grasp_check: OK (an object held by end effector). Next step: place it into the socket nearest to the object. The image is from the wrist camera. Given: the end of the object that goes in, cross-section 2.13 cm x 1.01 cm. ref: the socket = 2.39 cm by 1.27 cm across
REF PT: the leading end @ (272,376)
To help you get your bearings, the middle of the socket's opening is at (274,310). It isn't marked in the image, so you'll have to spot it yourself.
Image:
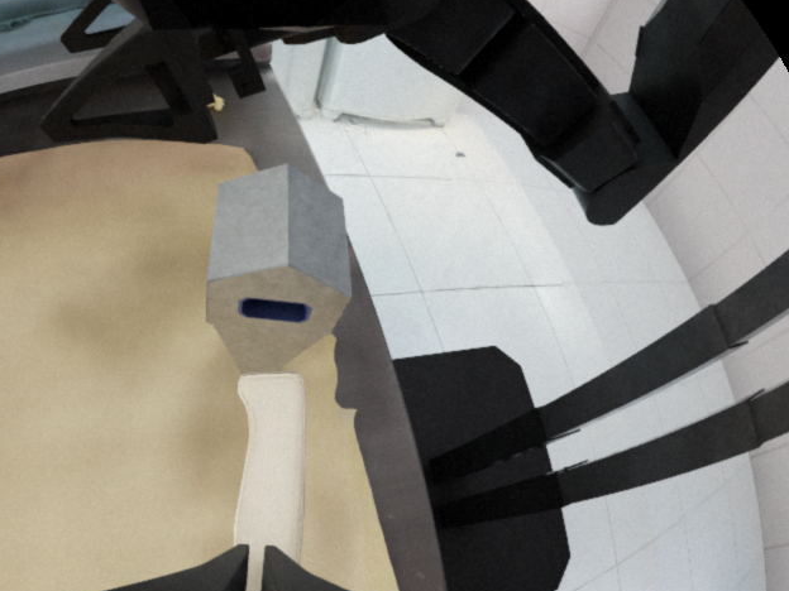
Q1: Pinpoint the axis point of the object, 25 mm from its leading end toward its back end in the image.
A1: (269,449)
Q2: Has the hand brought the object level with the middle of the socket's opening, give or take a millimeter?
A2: no
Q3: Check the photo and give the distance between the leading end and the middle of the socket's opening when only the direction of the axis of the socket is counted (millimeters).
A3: 26.5
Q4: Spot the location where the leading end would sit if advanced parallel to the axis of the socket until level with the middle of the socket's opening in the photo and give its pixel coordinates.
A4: (275,305)
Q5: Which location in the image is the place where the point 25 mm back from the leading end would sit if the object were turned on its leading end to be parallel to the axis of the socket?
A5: (269,451)
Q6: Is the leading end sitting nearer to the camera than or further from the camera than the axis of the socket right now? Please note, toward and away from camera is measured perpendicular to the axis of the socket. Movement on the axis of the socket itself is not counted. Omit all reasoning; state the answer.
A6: nearer
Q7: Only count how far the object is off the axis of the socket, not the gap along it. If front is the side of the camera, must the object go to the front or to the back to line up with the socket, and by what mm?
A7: To the back, 3.3 mm.
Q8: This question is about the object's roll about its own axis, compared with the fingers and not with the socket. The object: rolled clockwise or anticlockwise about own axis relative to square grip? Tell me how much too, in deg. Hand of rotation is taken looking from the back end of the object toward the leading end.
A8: 10° anticlockwise
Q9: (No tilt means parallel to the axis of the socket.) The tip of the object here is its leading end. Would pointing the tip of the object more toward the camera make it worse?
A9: No
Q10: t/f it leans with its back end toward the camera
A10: true
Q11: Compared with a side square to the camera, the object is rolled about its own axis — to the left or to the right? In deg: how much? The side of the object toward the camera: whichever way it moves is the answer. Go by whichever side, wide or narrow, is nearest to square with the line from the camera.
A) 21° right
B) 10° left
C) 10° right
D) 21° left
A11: B
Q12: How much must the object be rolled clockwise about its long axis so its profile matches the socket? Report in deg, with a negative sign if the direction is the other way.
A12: 18
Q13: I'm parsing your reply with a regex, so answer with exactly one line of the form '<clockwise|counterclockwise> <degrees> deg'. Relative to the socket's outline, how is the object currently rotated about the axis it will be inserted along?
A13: counterclockwise 18 deg
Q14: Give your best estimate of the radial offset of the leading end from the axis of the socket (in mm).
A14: 3.3
